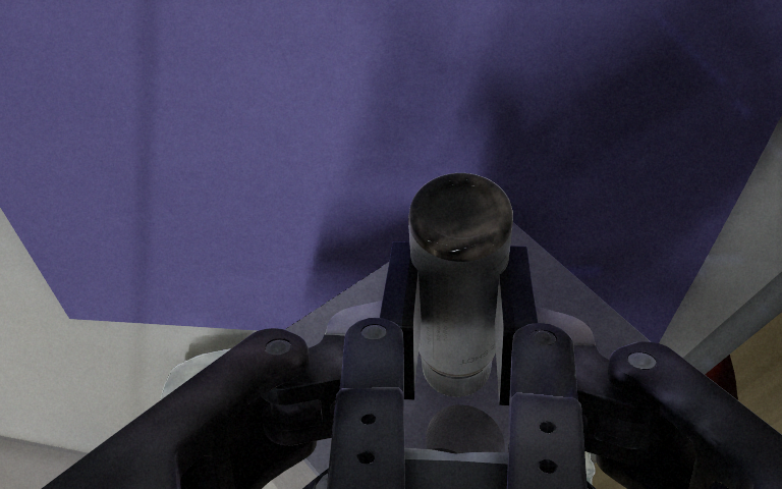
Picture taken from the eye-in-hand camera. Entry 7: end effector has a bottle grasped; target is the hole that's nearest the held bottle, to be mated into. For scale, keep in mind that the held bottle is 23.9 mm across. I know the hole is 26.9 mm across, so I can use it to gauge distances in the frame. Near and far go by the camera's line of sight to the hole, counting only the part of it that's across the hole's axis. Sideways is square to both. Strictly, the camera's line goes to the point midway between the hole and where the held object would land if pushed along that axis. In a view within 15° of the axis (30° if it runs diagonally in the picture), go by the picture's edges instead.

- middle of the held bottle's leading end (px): [456, 366]
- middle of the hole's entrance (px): [465, 441]
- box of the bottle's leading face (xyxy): [422, 336, 490, 398]
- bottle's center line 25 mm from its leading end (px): [457, 325]
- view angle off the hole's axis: 28°
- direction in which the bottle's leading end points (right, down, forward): [0.06, 0.59, 0.81]
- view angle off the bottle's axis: 27°
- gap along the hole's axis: 31.4 mm
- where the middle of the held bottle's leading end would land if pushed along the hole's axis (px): [435, 412]
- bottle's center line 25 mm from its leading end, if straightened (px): [475, 323]
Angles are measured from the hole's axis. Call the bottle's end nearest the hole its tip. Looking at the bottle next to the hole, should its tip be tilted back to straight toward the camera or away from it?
Its tip should be tilted back toward the camera.
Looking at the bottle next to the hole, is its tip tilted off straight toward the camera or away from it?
Its tip is tilted off away from the camera.
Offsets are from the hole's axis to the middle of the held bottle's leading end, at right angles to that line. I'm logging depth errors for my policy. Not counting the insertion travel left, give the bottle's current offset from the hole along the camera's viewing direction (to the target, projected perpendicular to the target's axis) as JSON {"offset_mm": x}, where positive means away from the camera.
{"offset_mm": 4.6}
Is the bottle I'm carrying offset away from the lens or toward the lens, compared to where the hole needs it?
It's offset away from the lens.
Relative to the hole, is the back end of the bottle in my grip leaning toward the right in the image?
No
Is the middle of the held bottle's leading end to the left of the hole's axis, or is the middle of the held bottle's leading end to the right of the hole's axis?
left
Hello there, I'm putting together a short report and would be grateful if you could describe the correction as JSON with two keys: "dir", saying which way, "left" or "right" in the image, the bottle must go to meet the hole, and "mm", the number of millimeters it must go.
{"dir": "right", "mm": 13.2}
